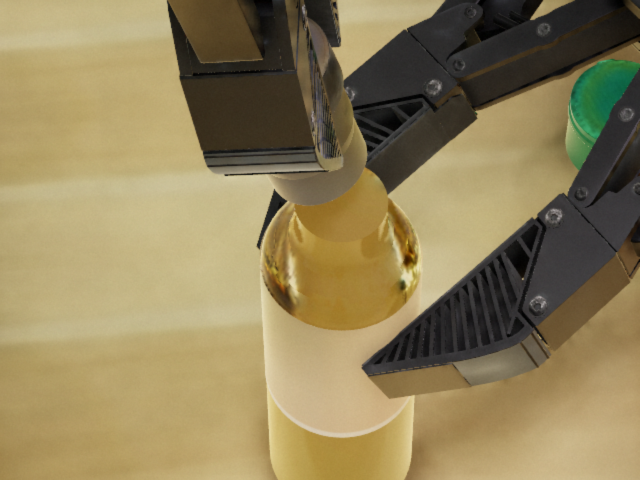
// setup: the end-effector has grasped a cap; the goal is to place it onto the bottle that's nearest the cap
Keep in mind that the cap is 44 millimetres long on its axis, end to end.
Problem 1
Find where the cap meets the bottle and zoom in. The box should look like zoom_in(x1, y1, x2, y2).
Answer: zoom_in(190, 60, 400, 270)
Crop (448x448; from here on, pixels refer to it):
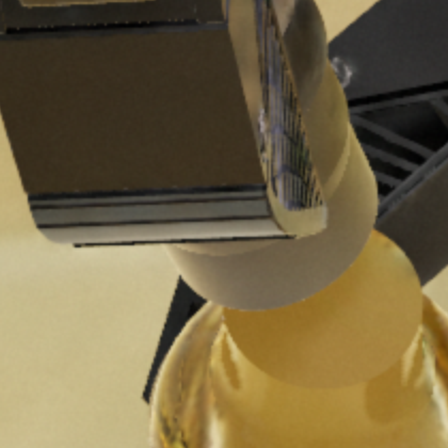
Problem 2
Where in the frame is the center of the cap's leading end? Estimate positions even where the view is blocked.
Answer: (274, 220)
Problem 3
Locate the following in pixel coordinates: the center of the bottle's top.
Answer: (322, 302)
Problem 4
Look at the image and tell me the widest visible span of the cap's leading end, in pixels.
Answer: 218 px
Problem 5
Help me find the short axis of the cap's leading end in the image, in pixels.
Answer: 169 px
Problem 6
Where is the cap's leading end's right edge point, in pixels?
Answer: (380, 202)
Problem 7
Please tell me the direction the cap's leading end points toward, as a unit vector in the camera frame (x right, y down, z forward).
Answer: [0.29, 0.52, 0.80]
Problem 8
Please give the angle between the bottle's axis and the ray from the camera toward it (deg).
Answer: 32 degrees
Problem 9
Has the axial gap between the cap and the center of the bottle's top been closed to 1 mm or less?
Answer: no
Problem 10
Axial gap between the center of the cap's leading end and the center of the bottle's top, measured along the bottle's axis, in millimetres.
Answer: 9.9 mm
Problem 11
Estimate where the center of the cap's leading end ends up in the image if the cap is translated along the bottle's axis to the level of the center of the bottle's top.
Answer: (274, 263)
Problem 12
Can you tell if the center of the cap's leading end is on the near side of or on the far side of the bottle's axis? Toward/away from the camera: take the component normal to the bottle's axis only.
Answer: far side
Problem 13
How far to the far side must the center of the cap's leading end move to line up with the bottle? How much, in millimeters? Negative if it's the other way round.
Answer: -5.6
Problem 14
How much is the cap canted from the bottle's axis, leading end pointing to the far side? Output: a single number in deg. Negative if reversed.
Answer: -2
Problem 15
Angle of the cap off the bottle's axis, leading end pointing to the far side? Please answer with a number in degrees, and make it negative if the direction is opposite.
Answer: -2
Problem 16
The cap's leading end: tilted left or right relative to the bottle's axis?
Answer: right
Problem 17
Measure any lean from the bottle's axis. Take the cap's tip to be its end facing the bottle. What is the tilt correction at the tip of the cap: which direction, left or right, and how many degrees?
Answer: Left, 17°
